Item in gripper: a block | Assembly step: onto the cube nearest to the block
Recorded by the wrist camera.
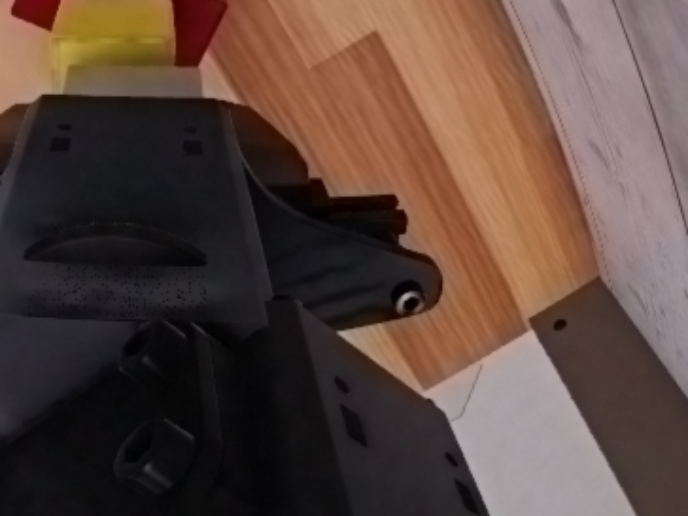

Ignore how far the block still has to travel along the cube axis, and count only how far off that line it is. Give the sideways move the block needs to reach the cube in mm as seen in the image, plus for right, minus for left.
-5.2 mm
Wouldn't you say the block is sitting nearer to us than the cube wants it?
No
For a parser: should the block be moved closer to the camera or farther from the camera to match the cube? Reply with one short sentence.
It should be moved closer to the camera.
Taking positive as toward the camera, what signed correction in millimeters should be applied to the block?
+3.1 mm
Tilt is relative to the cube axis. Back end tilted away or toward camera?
away
